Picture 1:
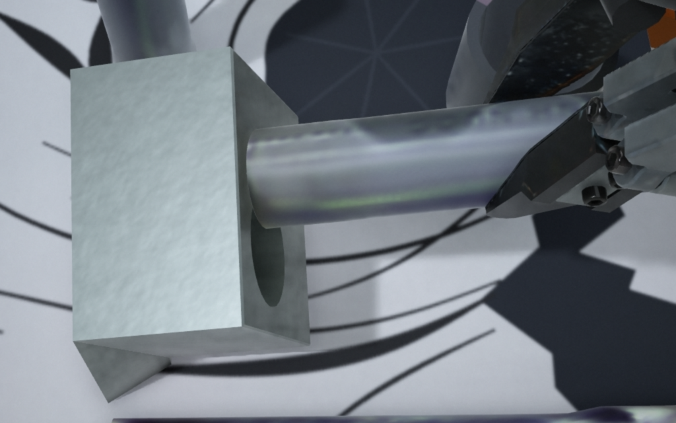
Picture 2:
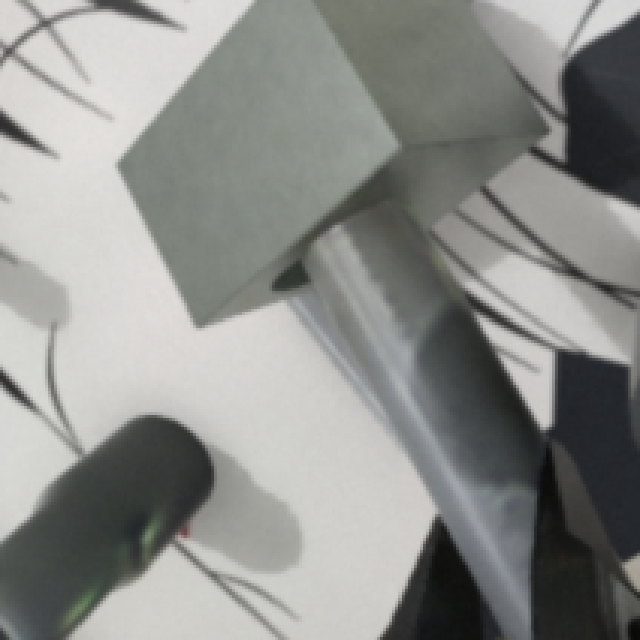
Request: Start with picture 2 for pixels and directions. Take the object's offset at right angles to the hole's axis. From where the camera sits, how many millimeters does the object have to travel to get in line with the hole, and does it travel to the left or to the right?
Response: 8 mm, to the left

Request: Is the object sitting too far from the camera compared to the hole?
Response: No

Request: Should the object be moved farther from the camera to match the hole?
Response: Yes
